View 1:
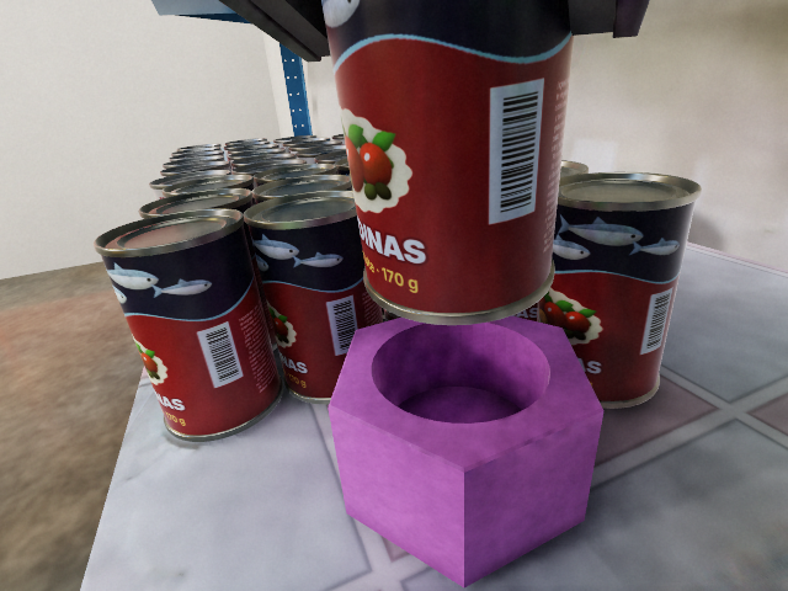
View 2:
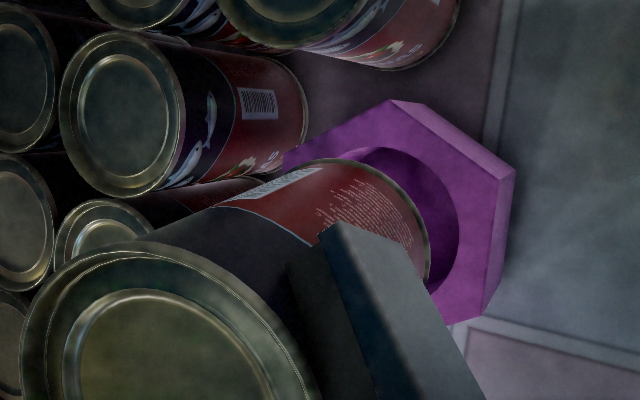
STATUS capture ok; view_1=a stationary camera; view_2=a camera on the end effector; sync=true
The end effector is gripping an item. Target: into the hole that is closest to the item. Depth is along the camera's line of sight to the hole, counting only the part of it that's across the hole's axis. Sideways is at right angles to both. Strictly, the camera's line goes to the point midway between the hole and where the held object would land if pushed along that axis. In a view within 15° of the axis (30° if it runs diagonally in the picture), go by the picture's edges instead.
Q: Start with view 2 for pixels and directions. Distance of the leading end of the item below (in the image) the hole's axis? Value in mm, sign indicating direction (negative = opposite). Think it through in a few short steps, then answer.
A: Leading end at (337, 249), hole at (375, 229)
Gap along the axis ≈ 32.9 mm
Pushed straight in, it lands at (375, 231)
Its miss has a component of 1.3 px toward the bottom of the picture
Scale that way ≈ 2.89 px/mm
Offset = 1.3 / 2.89 = 0.4 mm
=> +0.4

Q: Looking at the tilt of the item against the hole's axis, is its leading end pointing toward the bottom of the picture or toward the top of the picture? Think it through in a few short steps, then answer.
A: Leading end at (337, 249)
50 mm back along its center line: (263, 318)
If it were straight, that would be at (244, 295)
The difference has a component of 28.7 px toward the bottom of the picture
At about 4.7 px/mm, that's 28.7 / 4.7 = 6.1 mm
Its back end leans asin(6.1 / 50) = 7° that way, so its leading end points toward the top of the picture
=> Up

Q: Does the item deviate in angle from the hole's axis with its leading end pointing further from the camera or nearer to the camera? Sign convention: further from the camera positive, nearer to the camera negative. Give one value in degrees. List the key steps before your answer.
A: If it were straight, the item would be seen about 27° from end-on
It's seen about 26° from end-on
Its back end leans 27 - 26 = 1° nearer to the camera, so its leading end points further from the camera
=> +1
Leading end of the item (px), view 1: (455, 270)
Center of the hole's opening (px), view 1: (457, 362)
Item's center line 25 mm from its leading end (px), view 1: (453, 189)
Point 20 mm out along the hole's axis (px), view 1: (457, 308)
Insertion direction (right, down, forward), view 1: [0.07, 0.90, 0.43]
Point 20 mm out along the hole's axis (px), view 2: (353, 240)
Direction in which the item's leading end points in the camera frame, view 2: [0.35, -0.21, 0.91]
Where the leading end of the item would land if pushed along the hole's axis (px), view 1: (456, 362)

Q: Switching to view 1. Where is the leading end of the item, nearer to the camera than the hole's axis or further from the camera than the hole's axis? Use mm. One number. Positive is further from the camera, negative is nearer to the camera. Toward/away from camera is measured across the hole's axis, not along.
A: -0.3

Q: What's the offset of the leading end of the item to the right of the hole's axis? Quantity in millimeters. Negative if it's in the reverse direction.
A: -0.3
